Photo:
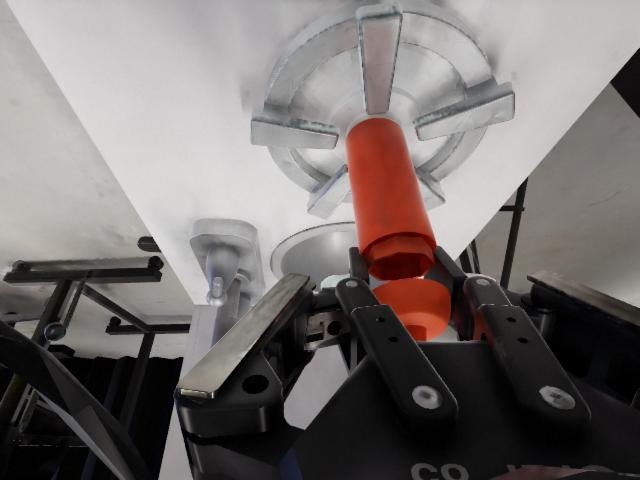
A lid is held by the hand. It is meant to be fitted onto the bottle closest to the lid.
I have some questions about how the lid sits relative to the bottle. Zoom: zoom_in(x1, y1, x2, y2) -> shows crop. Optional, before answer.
zoom_in(330, 220, 470, 360)
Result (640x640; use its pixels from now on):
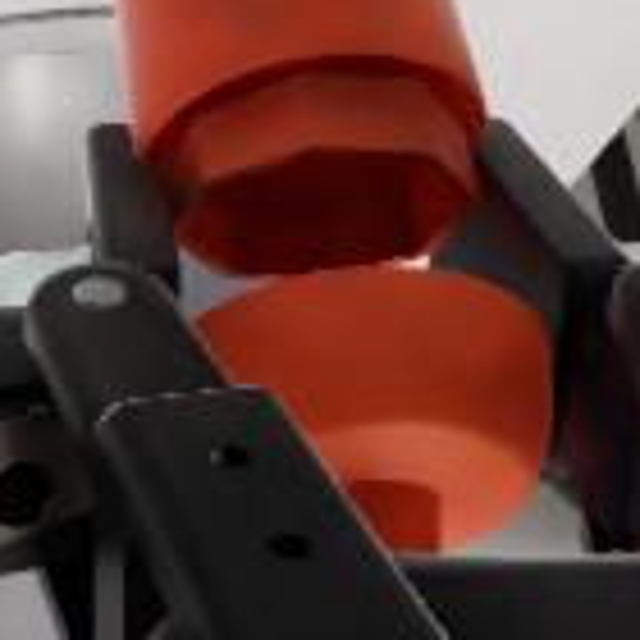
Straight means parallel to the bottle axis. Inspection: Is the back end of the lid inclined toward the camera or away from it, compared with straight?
The back end is inclined 7° toward the camera.
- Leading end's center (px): [345, 370]
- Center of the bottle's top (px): [322, 220]
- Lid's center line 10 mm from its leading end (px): [361, 472]
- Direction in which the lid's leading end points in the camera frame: [0.02, -0.77, 0.64]
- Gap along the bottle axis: 15.6 mm
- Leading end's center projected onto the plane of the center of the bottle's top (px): [322, 219]
